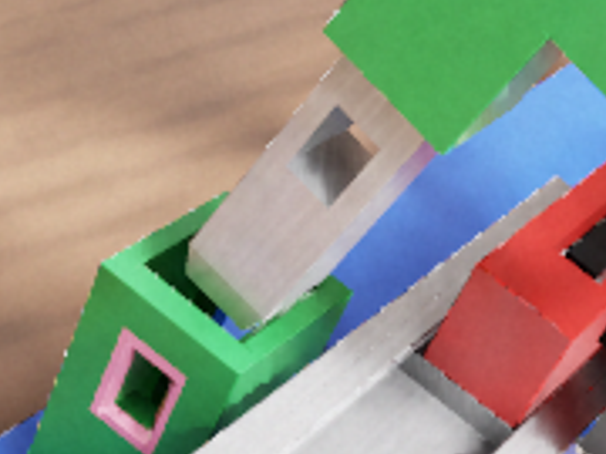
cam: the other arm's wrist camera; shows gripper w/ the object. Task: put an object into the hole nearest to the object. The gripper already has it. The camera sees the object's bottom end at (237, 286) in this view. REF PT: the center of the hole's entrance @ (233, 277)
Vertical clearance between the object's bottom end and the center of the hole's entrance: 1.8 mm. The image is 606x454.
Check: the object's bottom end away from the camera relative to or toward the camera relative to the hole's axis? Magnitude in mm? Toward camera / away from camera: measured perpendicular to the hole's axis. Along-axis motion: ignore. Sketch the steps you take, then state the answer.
Lower end at (237, 286), hole at (233, 277)
Gap along the axis ≈ 1.8 mm
Pushed straight in, it lands at (233, 295)
Its miss has a component of 16.8 px toward the camera
Scale that way ≈ 5.03 px/mm
Offset = 16.8 / 5.03 = 3.3 mm
Final answer: toward, 3.3 mm

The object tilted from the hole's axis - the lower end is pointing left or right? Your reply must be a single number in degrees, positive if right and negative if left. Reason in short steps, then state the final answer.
Lower end at (237, 286)
50 mm back along its center line: (438, 51)
If it were straight, that would be at (366, 5)
The difference has a component of 83.8 px right
At about 8.71 px/mm, that's 83.8 / 8.71 = 9.6 mm
Its upper end leans asin(9.6 / 50) = 11° that way, so its lower end points left
Final answer: -11

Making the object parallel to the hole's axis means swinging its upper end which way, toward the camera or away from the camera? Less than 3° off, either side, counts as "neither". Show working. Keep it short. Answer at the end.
If it were straight, the object would be seen about 47° from end-on
It's seen about 47° from end-on
Its upper end leans 47 - 47 = 0°
Final answer: neither

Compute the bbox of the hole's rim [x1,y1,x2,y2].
[147, 217, 314, 340]

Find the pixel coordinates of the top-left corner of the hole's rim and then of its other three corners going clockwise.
(147, 264), (225, 217), (314, 288), (241, 340)

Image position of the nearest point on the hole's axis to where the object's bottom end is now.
(237, 268)
